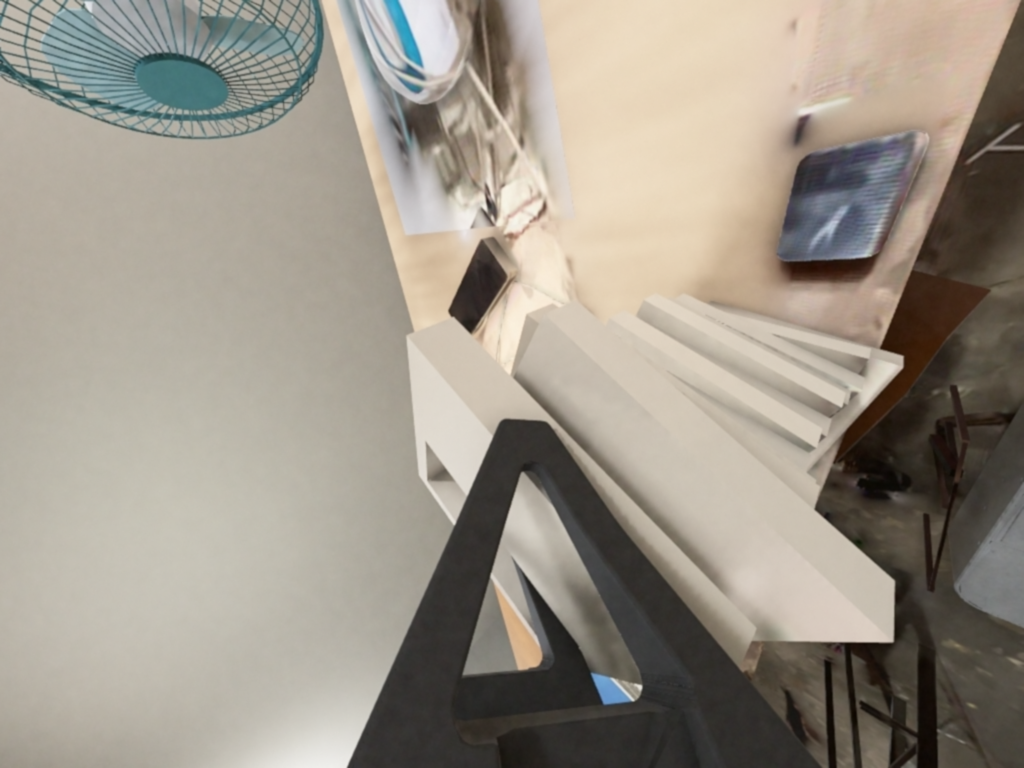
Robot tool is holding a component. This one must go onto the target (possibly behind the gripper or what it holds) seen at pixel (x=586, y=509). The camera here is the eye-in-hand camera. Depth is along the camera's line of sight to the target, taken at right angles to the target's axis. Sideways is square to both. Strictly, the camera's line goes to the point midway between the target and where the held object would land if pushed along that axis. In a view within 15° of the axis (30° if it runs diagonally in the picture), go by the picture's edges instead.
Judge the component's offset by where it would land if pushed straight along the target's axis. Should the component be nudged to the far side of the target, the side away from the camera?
No
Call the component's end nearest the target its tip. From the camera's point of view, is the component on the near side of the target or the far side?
The far side.
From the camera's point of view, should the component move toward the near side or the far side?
Toward the near side.
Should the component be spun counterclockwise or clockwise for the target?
Clockwise
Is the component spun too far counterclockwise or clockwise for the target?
Counterclockwise
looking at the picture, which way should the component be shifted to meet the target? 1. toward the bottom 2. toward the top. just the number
1
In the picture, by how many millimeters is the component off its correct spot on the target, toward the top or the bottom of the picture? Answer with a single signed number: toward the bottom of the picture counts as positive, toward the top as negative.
-19.5 mm
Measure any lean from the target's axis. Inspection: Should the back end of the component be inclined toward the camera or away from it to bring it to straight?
The back end should be inclined 4° toward the camera.
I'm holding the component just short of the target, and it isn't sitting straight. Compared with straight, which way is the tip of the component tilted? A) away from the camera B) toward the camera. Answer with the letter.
B
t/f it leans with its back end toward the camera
false
